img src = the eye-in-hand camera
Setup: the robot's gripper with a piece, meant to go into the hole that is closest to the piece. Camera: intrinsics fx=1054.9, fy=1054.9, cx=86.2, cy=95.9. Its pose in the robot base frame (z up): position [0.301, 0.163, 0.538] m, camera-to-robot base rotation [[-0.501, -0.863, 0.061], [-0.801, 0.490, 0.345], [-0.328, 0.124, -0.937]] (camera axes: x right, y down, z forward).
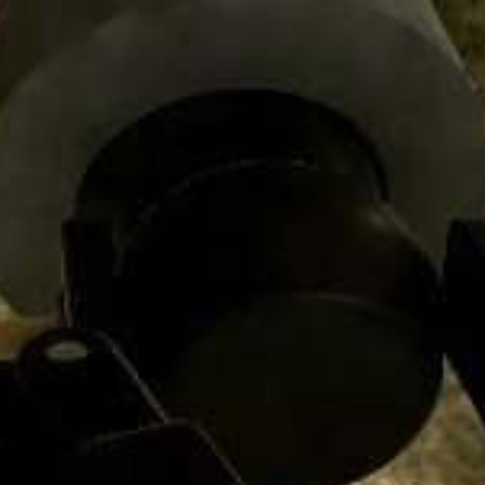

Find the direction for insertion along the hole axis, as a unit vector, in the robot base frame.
[0.57, 0.00, -0.82]
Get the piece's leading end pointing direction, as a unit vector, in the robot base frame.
[0.50, 0.07, -0.87]
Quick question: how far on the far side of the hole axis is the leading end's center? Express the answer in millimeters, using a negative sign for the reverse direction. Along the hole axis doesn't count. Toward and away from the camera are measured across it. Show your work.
Leading end at [246, 224], hole at [230, 215]
Gap along the axis ≈ 3.6 mm
Pushed straight in, it lands at [243, 211]
Its miss has a component of 1.7 px toward the camera
Scale that way ≈ 4.01 px/mm
Offset = 1.7 / 4.01 = 0.4 mm
=> -0.4
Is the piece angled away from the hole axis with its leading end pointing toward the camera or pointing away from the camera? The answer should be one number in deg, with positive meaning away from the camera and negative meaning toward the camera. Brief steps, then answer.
Leading end at [246, 224]
30 mm back along its center line: [275, 343]
If it were straight, that would be at [273, 359]
The difference has a component of 14.1 px toward the camera
At about 4.19 px/mm, that's 14.1 / 4.19 = 3.4 mm
Its rear end leans asin(3.4 / 30) = 7° that way, so its leading end points away from the camera
=> 7
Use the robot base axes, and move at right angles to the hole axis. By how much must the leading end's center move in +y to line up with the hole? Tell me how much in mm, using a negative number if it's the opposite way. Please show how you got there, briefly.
Move right ≈ -2.5 mm, along [-0.33, -0.91, -0.23]
Move away from the camera ≈ 0.4 mm, along [-0.75, 0.41, -0.53]
y: -2.5 × -0.91 + 0.4 × 0.41 = 2.4 mm
=> 2.4
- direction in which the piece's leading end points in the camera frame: [-0.02, -0.50, 0.86]
